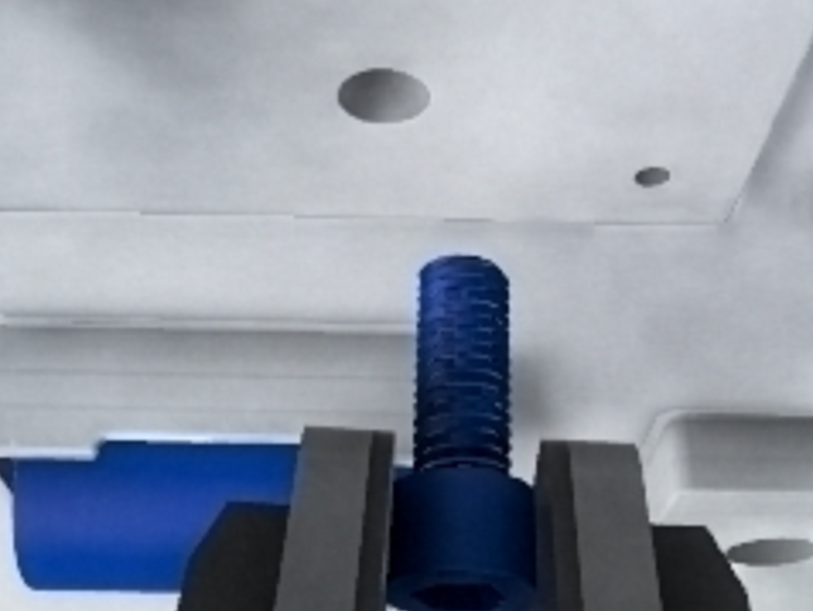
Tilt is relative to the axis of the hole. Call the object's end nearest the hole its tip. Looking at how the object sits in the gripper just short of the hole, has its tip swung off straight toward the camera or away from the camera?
Its tip has swung 2.4° away from the camera.

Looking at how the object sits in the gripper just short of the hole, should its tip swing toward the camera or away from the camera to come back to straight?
Its tip should swing 2.4° toward the camera.

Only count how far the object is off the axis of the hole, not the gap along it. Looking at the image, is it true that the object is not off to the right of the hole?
No

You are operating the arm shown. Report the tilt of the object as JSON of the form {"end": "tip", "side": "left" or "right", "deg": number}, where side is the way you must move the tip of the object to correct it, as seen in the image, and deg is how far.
{"end": "tip", "side": "left", "deg": 1.6}
